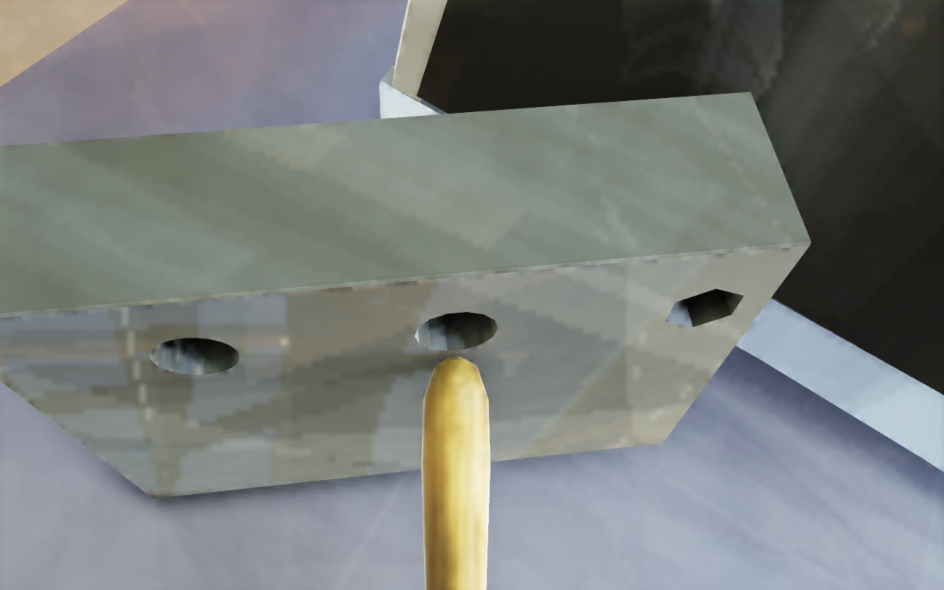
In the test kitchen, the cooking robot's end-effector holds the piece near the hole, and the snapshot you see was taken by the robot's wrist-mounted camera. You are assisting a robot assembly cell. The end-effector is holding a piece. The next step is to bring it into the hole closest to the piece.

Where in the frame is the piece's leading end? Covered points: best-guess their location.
(456, 359)
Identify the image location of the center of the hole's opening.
(456, 332)
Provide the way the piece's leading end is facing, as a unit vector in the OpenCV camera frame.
[-0.01, -0.86, 0.50]
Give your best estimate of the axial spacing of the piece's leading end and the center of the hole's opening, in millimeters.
1.2 mm
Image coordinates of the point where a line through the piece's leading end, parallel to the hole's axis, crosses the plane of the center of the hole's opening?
(455, 354)
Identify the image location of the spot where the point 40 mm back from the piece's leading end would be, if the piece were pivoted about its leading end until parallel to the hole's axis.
(479, 558)
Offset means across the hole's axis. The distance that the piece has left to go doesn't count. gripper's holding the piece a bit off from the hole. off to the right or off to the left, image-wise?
to the left
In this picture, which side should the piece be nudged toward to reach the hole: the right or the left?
It should be nudged toward the right.
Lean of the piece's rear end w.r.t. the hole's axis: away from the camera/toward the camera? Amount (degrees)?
toward, 1°
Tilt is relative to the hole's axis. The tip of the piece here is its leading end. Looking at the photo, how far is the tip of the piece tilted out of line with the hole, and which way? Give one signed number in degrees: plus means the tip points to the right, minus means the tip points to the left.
6°
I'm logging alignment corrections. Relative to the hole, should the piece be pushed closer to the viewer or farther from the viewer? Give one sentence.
It should be pushed closer to the viewer.
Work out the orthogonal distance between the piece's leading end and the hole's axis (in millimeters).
10.2 mm
